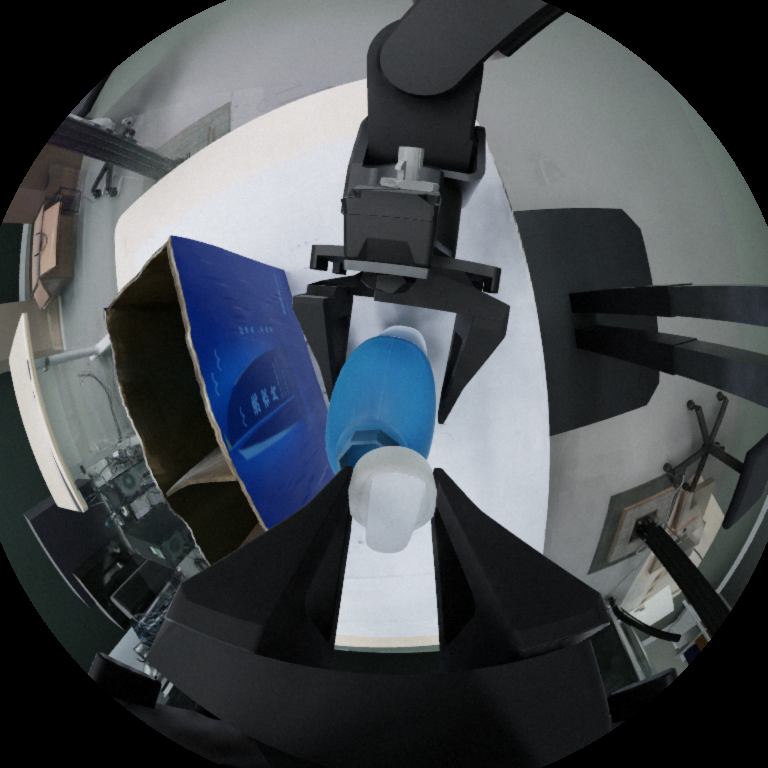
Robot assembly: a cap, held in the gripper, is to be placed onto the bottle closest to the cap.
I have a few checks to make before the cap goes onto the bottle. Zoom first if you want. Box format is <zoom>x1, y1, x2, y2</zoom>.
<zoom>280, 400, 450, 570</zoom>
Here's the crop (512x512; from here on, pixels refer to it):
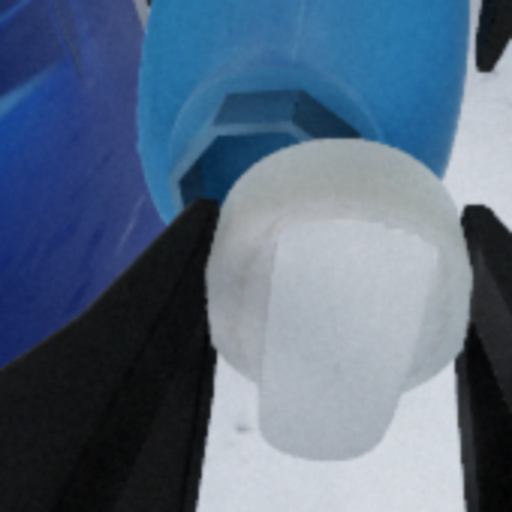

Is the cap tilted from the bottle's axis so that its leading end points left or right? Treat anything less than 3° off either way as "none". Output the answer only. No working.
left

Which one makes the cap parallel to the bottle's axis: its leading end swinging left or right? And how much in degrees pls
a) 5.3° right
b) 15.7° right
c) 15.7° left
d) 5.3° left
a

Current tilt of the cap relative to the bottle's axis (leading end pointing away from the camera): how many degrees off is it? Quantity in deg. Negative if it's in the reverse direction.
-3.0

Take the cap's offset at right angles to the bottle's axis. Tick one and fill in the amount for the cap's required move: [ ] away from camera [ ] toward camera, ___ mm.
Toward camera, 1 mm

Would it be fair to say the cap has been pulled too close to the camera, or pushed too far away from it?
pushed
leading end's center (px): (338, 242)
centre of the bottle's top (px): (264, 208)
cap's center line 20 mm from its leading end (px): (337, 348)
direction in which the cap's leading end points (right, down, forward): [0.03, -0.30, 0.95]
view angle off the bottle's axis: 32.0°
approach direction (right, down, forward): [0.11, -0.23, 0.97]
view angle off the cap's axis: 36.7°
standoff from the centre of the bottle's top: 2 mm
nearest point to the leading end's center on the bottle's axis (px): (262, 217)
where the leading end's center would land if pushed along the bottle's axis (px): (340, 232)
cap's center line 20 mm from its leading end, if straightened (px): (322, 338)
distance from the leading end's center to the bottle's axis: 10 mm
